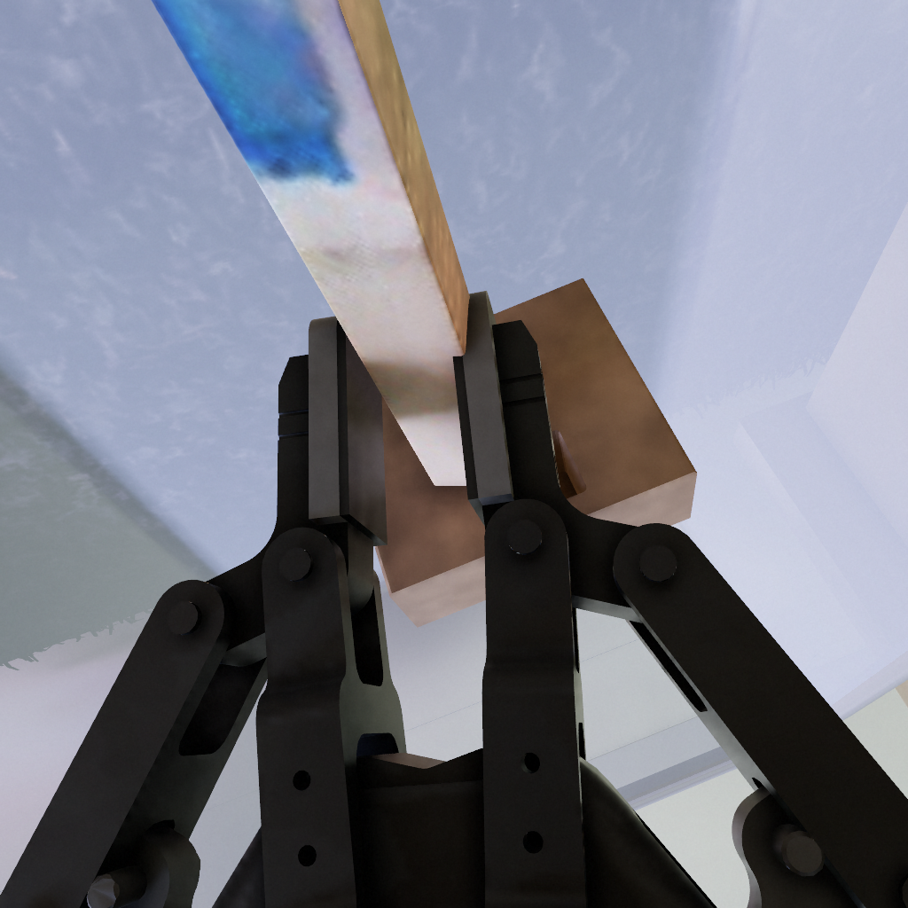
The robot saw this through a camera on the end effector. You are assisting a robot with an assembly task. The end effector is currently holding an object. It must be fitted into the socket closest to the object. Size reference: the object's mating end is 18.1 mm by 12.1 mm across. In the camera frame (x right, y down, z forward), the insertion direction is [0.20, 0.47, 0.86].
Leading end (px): (474, 463)
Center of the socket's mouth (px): (525, 477)
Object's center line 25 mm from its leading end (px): (453, 412)
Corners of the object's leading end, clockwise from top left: (438, 440), (514, 439), (511, 487), (434, 487)
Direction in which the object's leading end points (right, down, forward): [0.20, 0.42, 0.89]
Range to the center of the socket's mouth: 17.9 cm
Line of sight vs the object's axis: 26°
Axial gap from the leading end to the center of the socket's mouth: 3.4 mm
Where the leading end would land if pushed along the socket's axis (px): (476, 469)
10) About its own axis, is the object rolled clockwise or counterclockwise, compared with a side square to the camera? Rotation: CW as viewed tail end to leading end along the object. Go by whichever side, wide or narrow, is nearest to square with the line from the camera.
Clockwise
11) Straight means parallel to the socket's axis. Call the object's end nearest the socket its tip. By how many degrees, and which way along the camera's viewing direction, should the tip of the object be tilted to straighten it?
3° toward the camera
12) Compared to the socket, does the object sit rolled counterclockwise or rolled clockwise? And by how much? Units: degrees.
Clockwise, 24°
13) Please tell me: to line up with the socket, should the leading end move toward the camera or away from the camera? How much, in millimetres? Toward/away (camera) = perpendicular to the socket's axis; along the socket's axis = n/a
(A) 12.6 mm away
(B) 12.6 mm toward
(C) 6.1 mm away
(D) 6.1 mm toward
D
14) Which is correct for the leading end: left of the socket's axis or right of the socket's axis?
Left
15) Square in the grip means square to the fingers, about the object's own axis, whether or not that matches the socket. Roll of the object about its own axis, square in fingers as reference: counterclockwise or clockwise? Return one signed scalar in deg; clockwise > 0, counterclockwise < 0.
8
